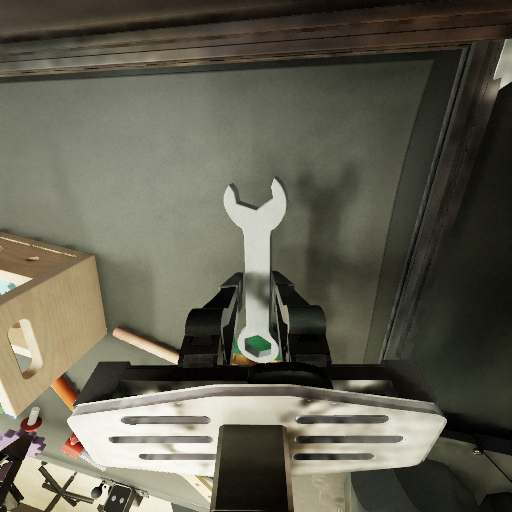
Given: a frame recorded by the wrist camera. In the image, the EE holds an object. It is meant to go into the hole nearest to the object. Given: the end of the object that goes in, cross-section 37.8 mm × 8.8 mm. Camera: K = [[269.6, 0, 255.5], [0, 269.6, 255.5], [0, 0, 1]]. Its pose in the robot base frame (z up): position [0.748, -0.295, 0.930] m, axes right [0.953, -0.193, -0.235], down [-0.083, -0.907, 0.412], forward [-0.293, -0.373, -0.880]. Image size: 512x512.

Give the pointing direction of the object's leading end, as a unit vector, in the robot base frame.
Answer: [-0.19, -0.98, -0.02]

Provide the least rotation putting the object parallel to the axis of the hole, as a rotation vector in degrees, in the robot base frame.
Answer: [-1, 0, 1]
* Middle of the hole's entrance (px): (254, 362)
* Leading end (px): (259, 359)

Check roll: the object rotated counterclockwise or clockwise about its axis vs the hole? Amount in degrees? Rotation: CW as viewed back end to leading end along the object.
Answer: Clockwise, 1°
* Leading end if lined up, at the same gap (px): (254, 358)

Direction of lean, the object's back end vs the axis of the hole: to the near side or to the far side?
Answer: Near side

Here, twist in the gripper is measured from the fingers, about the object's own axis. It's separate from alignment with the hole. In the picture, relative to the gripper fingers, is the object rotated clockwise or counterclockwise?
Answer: It's rotated clockwise.

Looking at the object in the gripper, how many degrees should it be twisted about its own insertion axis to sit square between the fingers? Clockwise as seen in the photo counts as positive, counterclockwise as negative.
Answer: -14°
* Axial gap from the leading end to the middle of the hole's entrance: 4.3 mm
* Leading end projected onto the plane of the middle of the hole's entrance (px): (259, 362)
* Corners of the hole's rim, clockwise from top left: (235, 354), (277, 360), (274, 370), (231, 363)

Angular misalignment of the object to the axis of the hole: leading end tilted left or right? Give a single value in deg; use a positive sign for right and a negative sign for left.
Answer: -1

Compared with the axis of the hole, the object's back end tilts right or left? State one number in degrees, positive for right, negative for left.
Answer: +1
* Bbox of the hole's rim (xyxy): [231, 354, 277, 370]

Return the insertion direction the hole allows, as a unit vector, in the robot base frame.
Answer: [-0.17, -0.99, 0.00]
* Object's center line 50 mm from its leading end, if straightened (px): (258, 314)
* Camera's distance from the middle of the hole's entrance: 27.0 cm
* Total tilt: 2°
